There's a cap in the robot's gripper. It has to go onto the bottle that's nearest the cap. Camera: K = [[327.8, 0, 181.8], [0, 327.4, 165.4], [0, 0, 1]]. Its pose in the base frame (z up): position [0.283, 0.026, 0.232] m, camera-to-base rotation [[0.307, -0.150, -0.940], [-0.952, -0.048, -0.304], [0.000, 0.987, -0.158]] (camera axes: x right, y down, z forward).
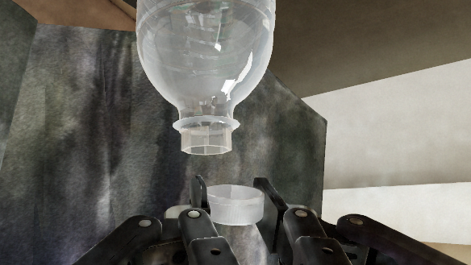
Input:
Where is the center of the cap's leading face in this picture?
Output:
(233, 191)

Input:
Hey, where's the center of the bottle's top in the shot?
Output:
(206, 150)

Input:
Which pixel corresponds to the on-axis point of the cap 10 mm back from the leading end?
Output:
(232, 211)

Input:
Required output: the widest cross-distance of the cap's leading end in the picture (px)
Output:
62 px

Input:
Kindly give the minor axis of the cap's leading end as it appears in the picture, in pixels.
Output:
14 px

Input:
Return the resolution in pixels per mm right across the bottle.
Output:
2.2

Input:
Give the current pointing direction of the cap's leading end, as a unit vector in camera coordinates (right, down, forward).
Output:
[0.02, -0.99, -0.16]

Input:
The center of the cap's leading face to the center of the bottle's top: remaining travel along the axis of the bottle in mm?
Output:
18.7 mm

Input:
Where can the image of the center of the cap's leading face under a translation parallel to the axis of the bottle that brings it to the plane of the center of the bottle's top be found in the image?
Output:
(232, 152)

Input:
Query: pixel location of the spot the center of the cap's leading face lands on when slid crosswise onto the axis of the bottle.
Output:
(207, 190)

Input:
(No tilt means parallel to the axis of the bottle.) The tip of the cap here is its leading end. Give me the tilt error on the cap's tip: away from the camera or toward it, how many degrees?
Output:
Toward the camera, 18°

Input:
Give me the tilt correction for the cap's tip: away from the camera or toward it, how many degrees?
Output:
Away from the camera, 18°

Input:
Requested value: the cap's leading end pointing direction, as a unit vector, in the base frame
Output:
[0.31, 0.08, -0.95]

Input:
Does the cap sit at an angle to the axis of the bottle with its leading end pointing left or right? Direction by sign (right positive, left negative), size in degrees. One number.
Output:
3

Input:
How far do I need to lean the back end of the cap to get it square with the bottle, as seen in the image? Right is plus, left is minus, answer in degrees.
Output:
3°

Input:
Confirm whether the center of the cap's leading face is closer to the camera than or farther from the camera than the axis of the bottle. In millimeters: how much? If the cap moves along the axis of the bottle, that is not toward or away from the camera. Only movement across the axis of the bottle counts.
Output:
Unclear from this view: somewhere between 1.0 mm closer and 9.0 mm farther. I'd look again from closer, or from another side.

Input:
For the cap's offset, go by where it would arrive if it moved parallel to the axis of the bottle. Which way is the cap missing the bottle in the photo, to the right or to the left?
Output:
It's missing it to the right.

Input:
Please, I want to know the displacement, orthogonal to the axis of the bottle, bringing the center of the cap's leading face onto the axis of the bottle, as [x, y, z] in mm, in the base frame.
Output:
[0.5, 13.4, 0.0]

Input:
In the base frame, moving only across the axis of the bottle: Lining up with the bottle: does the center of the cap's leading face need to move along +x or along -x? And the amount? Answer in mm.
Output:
+x, 0.5 mm

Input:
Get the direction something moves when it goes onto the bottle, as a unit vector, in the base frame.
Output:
[0.00, 0.00, -1.00]
